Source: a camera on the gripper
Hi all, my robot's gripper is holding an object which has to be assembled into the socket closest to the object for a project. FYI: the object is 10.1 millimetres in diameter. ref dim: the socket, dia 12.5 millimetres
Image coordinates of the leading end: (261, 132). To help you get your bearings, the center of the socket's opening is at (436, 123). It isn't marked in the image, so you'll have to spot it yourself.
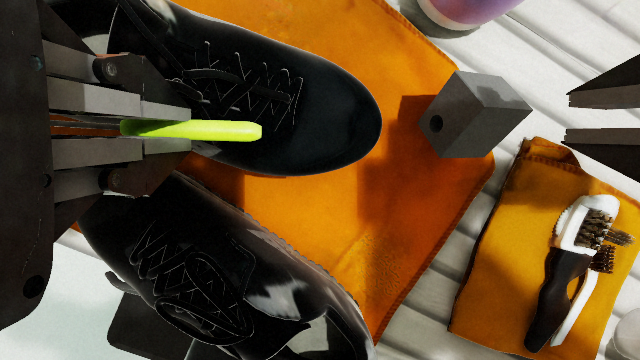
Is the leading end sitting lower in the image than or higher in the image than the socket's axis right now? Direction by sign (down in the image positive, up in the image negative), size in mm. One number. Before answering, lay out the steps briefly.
Leading end at (261, 132), socket at (436, 123)
Gap along the axis ≈ 124.3 mm
Pushed straight in, it lands at (443, 135)
Its miss has a component of 11.5 px down in the image
Scale that way ≈ 1.5 px/mm
Offset = 11.5 / 1.5 = 7.7 mm
Final answer: 7.7
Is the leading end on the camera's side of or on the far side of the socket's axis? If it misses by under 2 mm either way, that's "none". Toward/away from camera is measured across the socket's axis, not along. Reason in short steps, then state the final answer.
Leading end at (261, 132), socket at (436, 123)
Gap along the axis ≈ 124.3 mm
Pushed straight in, it lands at (443, 135)
Its miss has a component of 8.2 px towards the camera
Scale that way ≈ 1.12 px/mm
Offset = 8.2 / 1.12 = 7.3 mm
Final answer: Camera's side
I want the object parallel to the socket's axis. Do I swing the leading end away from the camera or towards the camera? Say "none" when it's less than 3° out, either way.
Away
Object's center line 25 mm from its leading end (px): (209, 130)
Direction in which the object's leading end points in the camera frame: [0.98, 0.01, 0.18]
